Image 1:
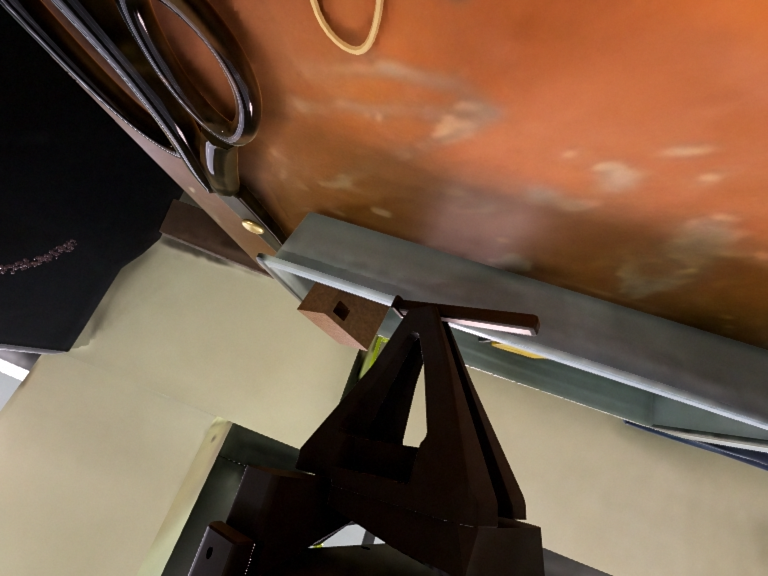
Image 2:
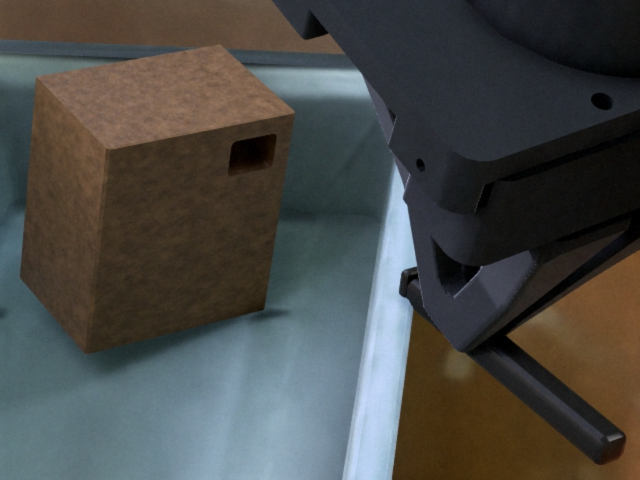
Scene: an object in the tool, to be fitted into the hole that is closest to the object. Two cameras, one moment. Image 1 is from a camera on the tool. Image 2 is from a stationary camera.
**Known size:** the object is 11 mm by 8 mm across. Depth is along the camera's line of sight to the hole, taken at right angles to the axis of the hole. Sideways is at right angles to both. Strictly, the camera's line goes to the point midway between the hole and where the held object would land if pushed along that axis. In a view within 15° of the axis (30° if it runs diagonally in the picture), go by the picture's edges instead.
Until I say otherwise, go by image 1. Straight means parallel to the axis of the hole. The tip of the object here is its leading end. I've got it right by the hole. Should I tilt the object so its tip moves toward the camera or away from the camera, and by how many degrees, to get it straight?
Tip toward the camera, 2°
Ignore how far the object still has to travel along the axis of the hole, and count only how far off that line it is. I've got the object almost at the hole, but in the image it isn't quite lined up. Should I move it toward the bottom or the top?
bottom
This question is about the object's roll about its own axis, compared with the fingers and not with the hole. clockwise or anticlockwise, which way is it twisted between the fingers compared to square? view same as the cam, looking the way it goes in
clockwise
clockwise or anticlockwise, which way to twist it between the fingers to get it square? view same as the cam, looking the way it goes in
anticlockwise
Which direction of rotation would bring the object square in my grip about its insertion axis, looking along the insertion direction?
Counterclockwise
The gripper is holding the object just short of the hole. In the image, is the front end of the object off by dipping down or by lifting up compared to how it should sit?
up
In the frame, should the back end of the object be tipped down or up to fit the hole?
up
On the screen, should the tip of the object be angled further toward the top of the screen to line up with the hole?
No
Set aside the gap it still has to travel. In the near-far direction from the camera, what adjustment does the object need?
Move it farther from the camera.
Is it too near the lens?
Yes
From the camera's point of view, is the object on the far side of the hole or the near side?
The near side
